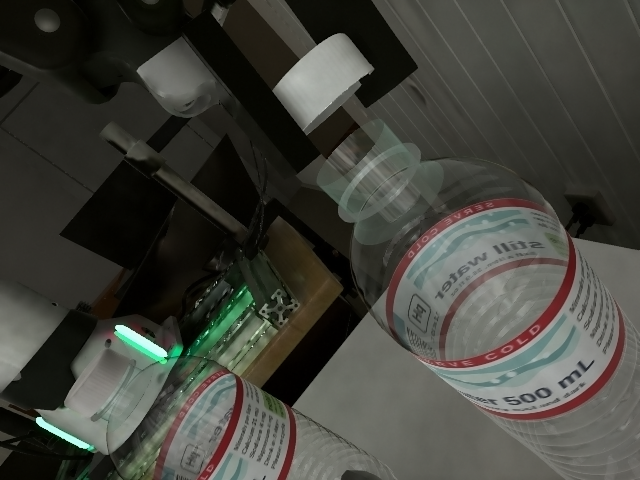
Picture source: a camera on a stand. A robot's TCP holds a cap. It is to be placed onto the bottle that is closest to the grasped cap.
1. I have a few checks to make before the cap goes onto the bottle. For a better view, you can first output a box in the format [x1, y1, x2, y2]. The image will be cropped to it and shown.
[240, 10, 470, 240]
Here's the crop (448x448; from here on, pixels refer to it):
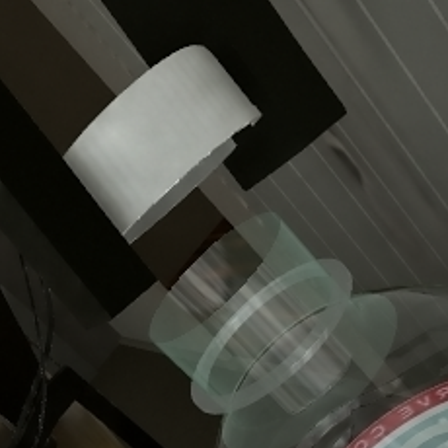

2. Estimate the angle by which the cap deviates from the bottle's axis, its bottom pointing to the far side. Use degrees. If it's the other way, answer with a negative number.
-15

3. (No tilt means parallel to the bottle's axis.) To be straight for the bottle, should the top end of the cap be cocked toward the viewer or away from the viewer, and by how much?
Toward the viewer, 15°

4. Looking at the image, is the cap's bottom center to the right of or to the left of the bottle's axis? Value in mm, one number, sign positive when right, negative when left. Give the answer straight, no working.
+4.3

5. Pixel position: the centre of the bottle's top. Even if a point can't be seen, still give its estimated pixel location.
(262, 331)

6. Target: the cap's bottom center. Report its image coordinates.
(178, 192)

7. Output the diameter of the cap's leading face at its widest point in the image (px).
219

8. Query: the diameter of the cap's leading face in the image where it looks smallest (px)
17

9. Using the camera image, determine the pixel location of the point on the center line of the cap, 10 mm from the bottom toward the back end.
(128, 130)

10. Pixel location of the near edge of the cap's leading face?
(175, 182)

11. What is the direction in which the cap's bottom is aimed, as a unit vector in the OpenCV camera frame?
[0.65, 0.74, 0.16]

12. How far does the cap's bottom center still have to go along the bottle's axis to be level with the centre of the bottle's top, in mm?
22.3 mm

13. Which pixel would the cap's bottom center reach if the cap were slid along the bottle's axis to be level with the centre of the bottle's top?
(284, 309)

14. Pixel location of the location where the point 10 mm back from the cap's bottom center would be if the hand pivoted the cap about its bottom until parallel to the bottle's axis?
(124, 133)
